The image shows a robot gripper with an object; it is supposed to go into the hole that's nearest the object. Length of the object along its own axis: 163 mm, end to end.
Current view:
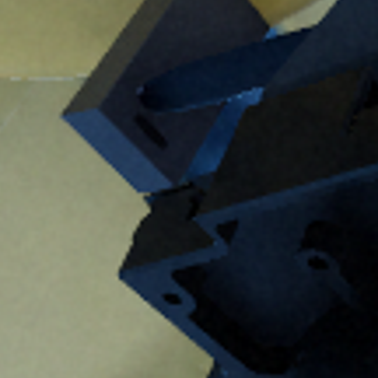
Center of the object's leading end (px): (145, 101)
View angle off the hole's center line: 41°

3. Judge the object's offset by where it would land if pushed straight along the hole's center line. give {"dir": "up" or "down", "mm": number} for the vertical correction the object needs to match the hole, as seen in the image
{"dir": "down", "mm": 7.7}

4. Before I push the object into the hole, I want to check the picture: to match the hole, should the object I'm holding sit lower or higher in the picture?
lower
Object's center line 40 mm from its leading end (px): (262, 66)
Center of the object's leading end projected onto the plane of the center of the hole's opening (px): (144, 101)

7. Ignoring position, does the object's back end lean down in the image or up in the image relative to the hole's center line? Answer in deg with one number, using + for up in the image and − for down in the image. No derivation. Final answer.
4

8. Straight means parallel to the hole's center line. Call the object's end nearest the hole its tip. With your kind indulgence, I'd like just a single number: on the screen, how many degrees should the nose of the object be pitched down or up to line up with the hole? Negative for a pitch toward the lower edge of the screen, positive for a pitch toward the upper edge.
+4°

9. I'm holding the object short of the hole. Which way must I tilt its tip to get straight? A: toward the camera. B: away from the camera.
B

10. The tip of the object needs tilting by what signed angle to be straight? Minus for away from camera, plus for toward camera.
-2°
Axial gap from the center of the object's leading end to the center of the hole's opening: 0.4 mm
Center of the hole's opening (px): (150, 131)
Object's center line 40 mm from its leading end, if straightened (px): (259, 78)
